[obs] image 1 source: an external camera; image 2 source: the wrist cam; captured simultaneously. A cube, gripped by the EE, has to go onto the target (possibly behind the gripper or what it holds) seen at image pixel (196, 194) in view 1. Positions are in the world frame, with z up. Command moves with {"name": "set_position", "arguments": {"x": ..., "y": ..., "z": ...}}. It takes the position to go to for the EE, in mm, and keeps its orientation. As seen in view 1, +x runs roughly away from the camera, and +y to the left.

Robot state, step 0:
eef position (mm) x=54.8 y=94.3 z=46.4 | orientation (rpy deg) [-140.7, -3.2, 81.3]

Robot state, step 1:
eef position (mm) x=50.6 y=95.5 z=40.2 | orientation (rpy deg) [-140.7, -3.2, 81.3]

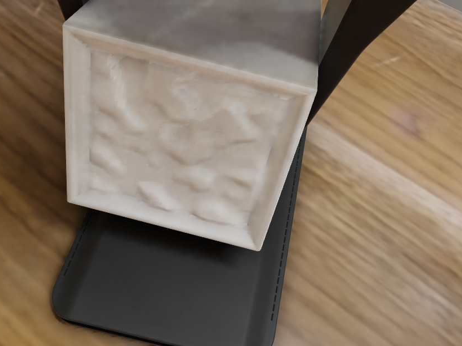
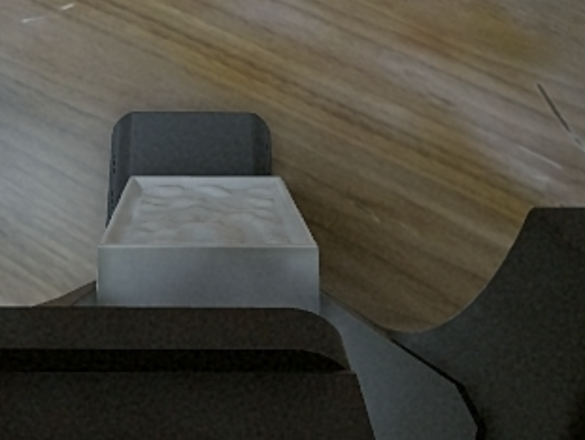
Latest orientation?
[-140.7, -3.2, 81.3]
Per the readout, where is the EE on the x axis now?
50.6
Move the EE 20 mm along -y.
{"name": "set_position", "arguments": {"x": 50.6, "y": 75.5, "z": 40.2}}
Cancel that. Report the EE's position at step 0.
x=54.8 y=94.3 z=46.4
